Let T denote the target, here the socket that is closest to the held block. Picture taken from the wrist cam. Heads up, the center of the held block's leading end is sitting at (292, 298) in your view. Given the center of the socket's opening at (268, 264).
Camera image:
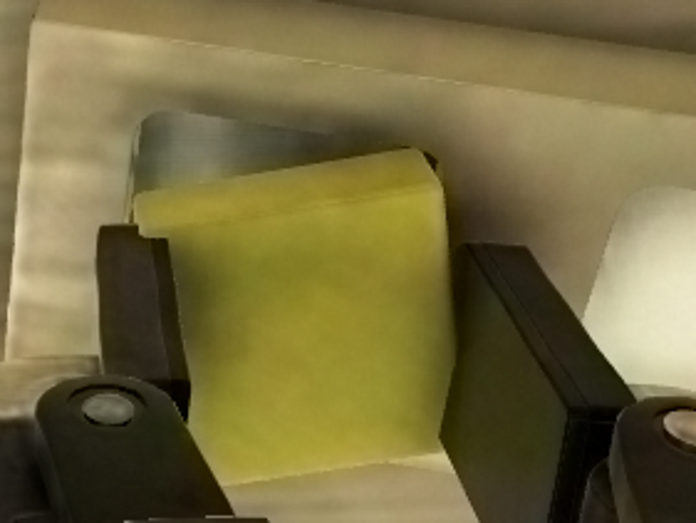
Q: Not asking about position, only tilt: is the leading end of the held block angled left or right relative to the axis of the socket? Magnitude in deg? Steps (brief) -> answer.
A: Leading end at (292, 298)
10 mm back along its center line: (306, 342)
If it were straight, that would be at (286, 358)
The difference has a component of 18.0 px right
At about 9.9 px/mm, that's 18.0 / 9.9 = 1.8 mm
Its tail end leans asin(1.8 / 10) = 10° that way, so its leading end points left
Answer: left, 10°
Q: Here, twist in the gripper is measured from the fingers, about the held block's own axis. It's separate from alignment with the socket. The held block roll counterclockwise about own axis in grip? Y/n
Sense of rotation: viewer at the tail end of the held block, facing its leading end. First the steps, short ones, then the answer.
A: Across its leading end, its midline runs from (152, 320) to (433, 275)
Square in the fingers, that would run from (151, 292) to (432, 303)
So it's rolled about 13° counterclockwise
Answer: yes
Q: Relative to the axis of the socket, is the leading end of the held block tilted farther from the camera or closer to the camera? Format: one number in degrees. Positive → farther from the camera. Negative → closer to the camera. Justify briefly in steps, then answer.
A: Leading end at (292, 298)
10 mm back along its center line: (306, 342)
If it were straight, that would be at (286, 358)
The difference has a component of 15.3 px closer to the camera
At about 7.54 px/mm, that's 15.3 / 7.54 = 2.0 mm
Its tail end leans asin(2.0 / 10) = 12° that way, so its leading end points farther from the camera
Answer: 12
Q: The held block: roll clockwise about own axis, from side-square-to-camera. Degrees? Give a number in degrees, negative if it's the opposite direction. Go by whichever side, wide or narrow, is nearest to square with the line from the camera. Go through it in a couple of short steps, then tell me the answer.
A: Across its leading end, its midline runs from (152, 320) to (433, 275)
Square to the camera, that would run from (157, 339) to (429, 256)
So it's rolled about 9° clockwise
Answer: 9
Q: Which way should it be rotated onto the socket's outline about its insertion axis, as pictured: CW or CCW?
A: CW
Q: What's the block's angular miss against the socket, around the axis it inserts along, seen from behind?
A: 15 degrees counterclockwise
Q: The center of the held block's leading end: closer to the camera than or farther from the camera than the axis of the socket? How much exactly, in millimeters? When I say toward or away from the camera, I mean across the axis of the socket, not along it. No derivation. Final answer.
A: closer, 1.6 mm
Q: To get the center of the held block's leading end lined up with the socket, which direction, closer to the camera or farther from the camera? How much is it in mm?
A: farther, 1.6 mm
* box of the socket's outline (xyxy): [105, 104, 453, 409]
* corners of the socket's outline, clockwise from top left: (137, 104), (453, 154), (387, 409), (105, 359)
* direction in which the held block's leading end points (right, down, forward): [0.00, -0.38, 0.92]
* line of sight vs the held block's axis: 28°
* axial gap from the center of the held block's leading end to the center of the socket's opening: 7.8 mm
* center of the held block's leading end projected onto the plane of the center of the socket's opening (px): (295, 255)
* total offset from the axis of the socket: 3.4 mm
